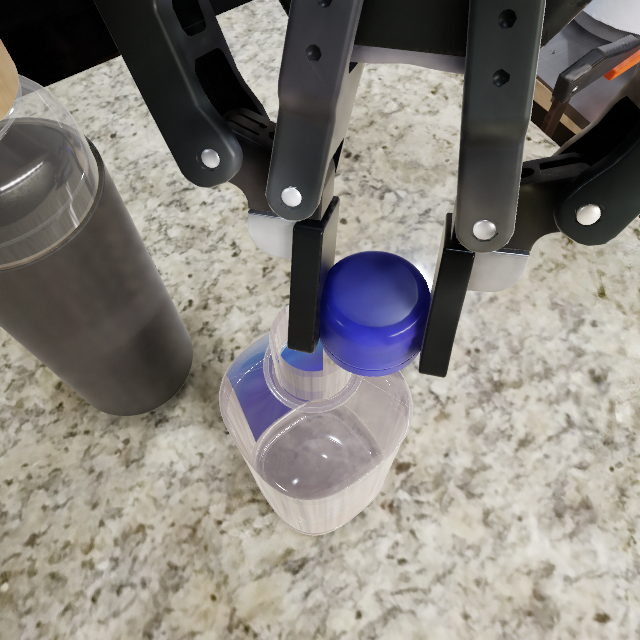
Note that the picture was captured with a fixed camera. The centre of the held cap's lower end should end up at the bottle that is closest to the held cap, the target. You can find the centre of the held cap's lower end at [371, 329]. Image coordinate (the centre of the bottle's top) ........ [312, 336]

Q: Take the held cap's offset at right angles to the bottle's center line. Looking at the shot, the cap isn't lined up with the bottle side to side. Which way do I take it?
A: Left
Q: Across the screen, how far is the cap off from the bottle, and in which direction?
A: 17 mm to the right
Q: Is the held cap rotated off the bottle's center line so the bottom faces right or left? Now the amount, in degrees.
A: right, 2°
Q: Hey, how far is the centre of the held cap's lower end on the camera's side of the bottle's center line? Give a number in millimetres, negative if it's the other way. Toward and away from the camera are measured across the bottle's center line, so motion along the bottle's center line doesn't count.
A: -1
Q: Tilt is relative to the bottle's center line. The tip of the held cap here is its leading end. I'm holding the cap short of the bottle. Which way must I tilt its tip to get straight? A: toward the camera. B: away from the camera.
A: B
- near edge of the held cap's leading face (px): [369, 377]
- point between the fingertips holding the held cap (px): [368, 342]
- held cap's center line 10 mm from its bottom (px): [373, 310]
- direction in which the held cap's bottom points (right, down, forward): [0.03, 0.51, 0.86]
